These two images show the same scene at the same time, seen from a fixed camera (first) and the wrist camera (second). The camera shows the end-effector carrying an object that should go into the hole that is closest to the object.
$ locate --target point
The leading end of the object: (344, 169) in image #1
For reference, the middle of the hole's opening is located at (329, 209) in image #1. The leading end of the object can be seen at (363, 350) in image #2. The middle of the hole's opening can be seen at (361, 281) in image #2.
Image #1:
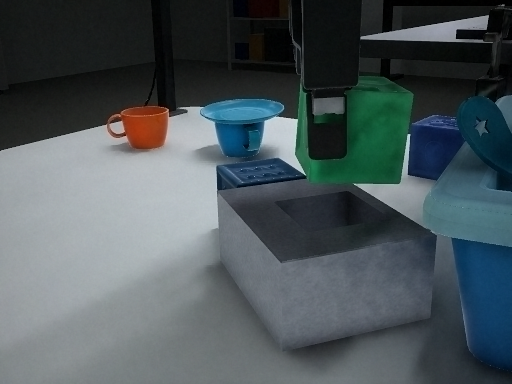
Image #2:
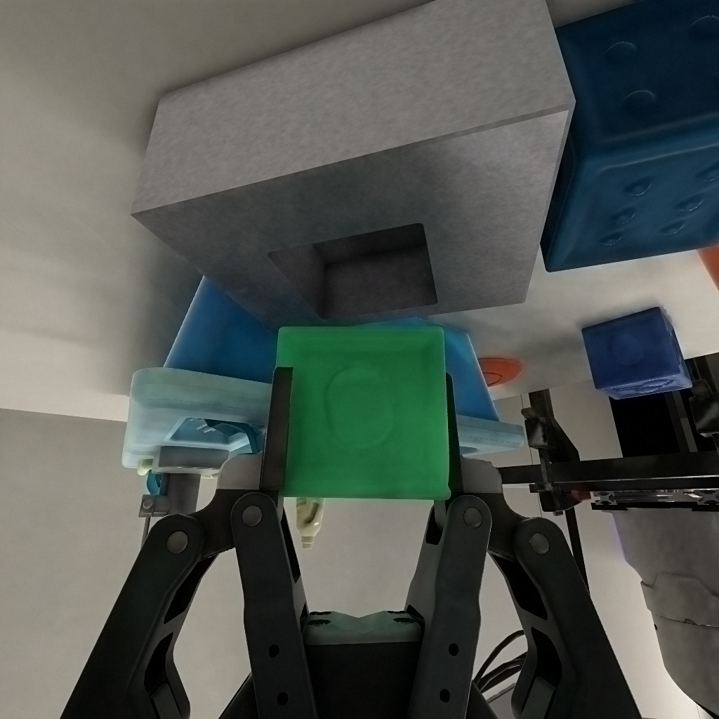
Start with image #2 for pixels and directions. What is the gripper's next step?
Tilt the object's rear end 4.2 deg to the near side, pivoting on its leading end. Roll it 13.7 deg counterclockwise, as seen from its rear end. Shift the object 8.8 mm to the near side. Then push it straight in.
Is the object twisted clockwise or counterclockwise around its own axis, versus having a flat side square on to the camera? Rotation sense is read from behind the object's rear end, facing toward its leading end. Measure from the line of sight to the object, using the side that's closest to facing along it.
counterclockwise
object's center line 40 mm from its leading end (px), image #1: (351, 105)
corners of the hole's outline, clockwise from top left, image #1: (273, 201), (348, 190), (391, 218), (307, 232)
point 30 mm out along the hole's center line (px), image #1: (330, 163)
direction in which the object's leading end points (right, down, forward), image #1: [-0.05, 0.94, 0.35]
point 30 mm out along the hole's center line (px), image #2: (362, 351)
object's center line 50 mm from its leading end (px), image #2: (361, 482)
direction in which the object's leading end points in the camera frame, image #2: [0.02, -0.96, 0.28]
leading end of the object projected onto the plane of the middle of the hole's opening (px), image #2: (362, 292)
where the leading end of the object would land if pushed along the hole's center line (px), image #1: (343, 209)
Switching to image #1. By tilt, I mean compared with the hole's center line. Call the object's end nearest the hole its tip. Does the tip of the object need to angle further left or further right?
Further right
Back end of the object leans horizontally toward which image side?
Right
